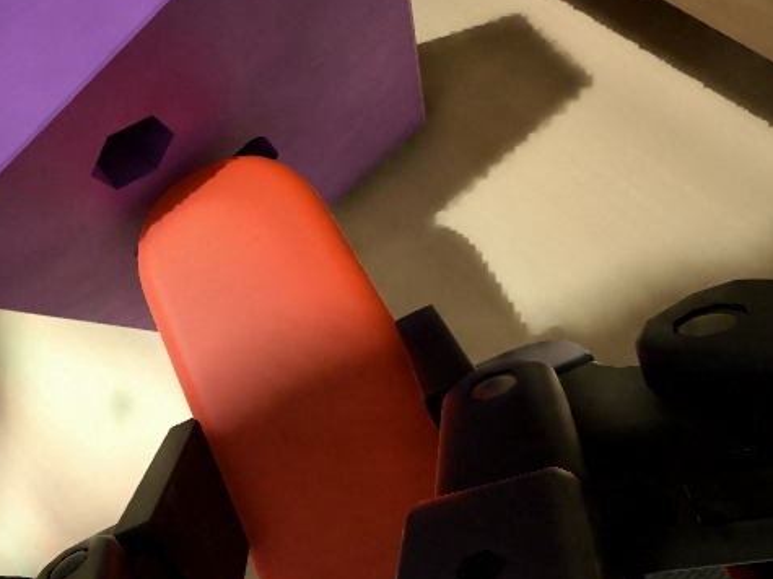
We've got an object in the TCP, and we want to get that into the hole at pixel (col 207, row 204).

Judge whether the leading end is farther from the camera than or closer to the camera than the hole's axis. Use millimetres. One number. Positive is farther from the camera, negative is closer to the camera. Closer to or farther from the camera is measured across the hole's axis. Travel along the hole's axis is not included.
-14.2
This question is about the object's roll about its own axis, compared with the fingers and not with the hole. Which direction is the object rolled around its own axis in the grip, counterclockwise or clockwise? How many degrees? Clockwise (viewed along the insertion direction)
clockwise, 2.5°
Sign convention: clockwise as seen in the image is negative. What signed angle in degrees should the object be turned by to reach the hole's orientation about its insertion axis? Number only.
4.1
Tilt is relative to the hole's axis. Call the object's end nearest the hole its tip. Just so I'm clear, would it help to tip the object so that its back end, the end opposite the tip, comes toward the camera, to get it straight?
Yes
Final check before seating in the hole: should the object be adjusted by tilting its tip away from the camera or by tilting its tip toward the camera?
It should be adjusted by tilting its tip 3.3° away from the camera.
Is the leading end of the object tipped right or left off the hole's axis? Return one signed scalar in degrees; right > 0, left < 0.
12.1
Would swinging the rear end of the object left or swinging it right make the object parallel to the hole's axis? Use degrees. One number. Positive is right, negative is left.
12.1
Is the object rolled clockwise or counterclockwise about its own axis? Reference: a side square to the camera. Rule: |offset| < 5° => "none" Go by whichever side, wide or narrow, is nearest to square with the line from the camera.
counterclockwise
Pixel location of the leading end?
[201, 181]
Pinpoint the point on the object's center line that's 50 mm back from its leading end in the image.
[316, 412]
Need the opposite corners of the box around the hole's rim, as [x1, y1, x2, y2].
[134, 136, 276, 265]
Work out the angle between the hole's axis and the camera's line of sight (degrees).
63.8°
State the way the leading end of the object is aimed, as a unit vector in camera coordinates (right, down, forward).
[-0.44, -0.88, 0.18]
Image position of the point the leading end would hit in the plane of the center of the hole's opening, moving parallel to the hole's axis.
[194, 173]
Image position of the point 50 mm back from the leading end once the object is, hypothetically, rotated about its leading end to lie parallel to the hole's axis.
[365, 380]
